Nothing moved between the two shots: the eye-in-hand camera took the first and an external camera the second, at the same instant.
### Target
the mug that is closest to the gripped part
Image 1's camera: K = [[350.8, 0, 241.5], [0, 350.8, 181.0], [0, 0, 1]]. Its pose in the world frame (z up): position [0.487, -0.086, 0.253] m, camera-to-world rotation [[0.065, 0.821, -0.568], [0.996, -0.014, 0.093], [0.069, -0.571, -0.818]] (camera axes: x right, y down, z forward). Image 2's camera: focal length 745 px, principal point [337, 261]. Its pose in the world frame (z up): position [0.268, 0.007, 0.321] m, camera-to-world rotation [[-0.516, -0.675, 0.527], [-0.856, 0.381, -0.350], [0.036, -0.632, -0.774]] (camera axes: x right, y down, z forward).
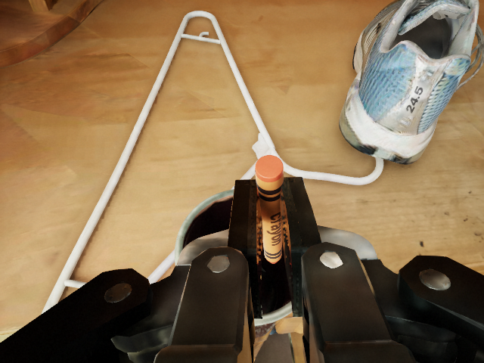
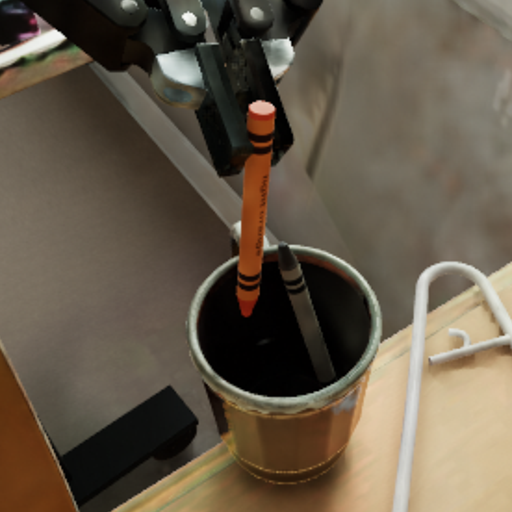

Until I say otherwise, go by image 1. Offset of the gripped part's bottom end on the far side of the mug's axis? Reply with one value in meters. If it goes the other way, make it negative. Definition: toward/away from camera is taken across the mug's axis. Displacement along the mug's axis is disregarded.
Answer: -0.0034
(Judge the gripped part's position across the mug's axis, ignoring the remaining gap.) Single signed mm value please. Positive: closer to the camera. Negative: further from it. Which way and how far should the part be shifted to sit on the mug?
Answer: -3.4
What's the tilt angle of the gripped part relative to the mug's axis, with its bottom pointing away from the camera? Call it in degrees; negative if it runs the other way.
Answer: +8
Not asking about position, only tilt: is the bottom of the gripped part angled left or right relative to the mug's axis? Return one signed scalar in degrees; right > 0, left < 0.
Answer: +7
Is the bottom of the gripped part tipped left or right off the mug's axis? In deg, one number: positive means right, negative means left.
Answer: +7
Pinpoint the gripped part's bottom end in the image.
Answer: [273, 260]
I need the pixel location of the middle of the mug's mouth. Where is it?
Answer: [248, 247]
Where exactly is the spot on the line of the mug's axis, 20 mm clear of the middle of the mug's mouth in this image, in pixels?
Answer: [251, 229]
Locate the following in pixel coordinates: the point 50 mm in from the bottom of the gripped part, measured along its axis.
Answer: [271, 221]
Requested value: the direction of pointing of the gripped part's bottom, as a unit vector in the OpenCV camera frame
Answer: [0.09, 0.49, 0.87]
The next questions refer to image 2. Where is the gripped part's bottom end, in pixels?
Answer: [246, 314]
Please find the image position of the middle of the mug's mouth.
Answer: [284, 317]
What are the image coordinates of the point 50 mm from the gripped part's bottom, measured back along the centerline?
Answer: [254, 210]
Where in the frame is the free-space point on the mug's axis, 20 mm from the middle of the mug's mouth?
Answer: [283, 285]
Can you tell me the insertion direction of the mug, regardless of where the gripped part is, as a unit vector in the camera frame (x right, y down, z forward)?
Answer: [-0.04, 0.63, 0.77]
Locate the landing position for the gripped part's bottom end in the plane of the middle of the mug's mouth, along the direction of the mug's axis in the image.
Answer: [246, 315]
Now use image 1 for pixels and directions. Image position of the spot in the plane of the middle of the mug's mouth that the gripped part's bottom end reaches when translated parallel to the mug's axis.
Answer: [273, 261]
